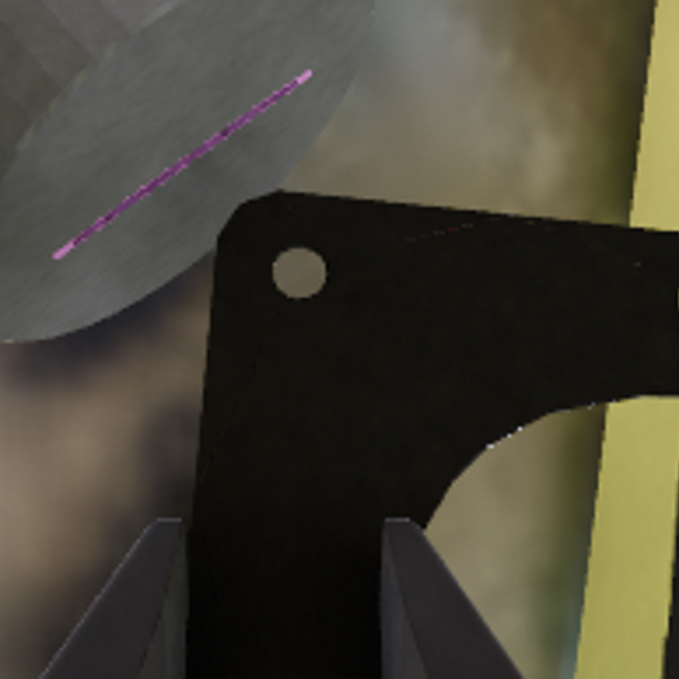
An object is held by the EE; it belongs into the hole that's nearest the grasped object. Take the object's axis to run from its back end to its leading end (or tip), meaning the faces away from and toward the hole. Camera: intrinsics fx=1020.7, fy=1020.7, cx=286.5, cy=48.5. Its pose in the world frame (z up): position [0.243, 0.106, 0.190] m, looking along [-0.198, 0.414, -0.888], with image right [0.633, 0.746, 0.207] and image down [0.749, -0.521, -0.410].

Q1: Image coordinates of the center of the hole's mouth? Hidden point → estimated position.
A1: (191, 157)

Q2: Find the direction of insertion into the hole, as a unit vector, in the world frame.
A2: [-0.97, 0.00, -0.24]

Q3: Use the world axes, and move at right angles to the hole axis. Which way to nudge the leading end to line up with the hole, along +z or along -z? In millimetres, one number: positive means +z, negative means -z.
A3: -0.5

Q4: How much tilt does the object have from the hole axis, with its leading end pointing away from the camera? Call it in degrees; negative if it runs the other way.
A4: 0

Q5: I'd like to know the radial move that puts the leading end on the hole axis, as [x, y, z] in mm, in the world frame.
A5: [0.1, -0.2, -0.5]

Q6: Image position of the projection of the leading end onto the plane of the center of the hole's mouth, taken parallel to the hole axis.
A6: (192, 154)

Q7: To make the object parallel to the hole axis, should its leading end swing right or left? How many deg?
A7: left, 1°

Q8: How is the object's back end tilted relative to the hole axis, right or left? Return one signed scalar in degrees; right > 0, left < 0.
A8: -1

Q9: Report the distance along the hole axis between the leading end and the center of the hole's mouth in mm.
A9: 9.3 mm

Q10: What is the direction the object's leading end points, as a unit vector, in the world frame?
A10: [-0.97, 0.02, -0.23]
